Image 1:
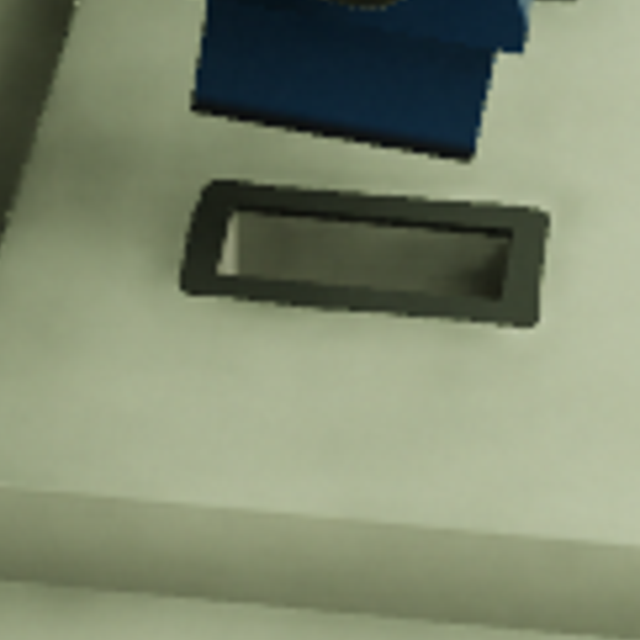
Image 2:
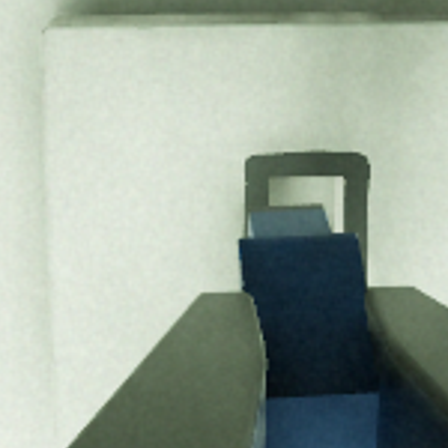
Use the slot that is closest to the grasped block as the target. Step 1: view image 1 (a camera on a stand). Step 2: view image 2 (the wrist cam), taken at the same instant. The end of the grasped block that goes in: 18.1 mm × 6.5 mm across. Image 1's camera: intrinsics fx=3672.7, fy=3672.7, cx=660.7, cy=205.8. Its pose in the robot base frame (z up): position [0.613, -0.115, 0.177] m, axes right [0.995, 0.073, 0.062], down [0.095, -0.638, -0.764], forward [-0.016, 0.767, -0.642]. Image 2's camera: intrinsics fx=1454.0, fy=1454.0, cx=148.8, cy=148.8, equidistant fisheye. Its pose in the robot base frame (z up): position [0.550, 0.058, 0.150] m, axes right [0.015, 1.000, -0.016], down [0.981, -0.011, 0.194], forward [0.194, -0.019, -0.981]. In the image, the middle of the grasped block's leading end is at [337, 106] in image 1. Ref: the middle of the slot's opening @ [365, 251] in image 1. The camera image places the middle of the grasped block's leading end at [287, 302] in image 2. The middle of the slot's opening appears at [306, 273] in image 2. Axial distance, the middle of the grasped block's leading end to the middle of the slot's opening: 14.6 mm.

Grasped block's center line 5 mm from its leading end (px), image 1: [348, 45]
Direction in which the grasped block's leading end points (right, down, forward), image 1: [-0.20, 0.75, 0.63]
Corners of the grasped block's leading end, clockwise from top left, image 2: [247, 207], [323, 203], [323, 391], [251, 395]
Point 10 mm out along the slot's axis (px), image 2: [315, 303]
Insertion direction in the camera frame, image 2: [0.02, -0.19, 0.98]
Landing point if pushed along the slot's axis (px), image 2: [275, 257]
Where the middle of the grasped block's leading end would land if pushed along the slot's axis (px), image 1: [335, 277]
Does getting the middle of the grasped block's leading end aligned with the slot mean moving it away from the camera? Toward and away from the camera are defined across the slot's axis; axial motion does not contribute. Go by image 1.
Yes
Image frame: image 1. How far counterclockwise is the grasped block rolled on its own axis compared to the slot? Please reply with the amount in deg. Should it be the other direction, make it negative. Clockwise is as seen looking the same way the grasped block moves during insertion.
2
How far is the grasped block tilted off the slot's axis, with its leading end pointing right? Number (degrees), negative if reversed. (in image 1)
-8
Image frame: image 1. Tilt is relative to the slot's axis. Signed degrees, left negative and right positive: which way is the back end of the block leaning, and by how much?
+8°
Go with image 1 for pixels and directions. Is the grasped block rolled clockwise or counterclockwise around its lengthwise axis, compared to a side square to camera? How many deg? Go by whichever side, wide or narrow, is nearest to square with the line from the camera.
0 deg
